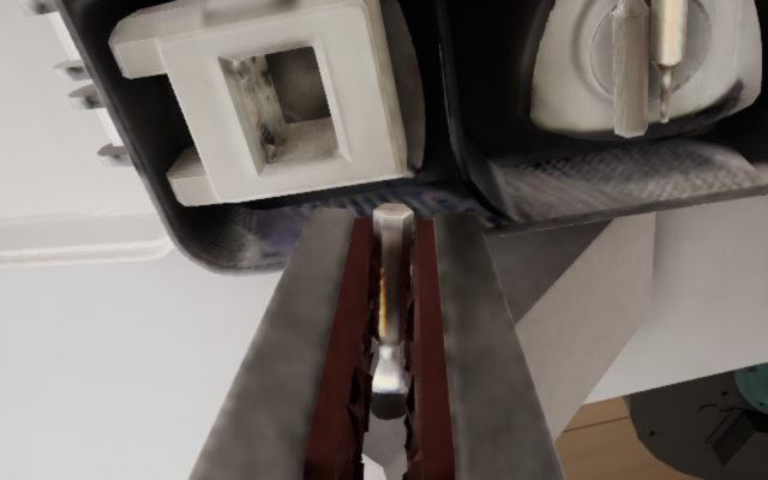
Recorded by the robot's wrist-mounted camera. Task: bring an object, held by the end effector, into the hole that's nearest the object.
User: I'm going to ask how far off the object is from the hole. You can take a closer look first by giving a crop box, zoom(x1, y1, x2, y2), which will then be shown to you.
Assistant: zoom(190, 150, 470, 430)
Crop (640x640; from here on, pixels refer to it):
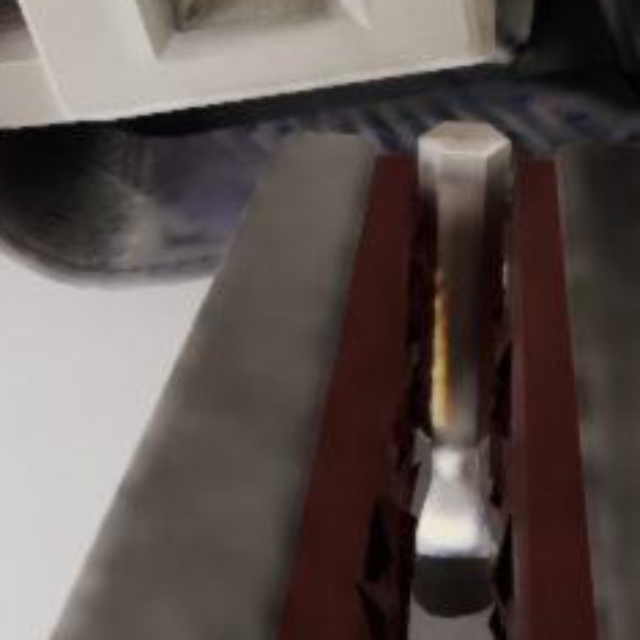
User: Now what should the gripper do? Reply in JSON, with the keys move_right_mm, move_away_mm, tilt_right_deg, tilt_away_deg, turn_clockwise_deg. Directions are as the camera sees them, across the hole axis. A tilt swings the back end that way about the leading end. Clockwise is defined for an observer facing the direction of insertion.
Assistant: {"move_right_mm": 0.0, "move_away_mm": -0.1, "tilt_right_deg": -13, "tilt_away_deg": -3, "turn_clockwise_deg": 0}
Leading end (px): (452,552)
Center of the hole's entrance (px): (459,575)
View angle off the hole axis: 42°
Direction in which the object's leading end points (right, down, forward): [-0.02, 0.88, 0.47]
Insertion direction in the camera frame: [0.20, 0.82, 0.54]
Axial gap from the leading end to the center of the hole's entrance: 2 mm
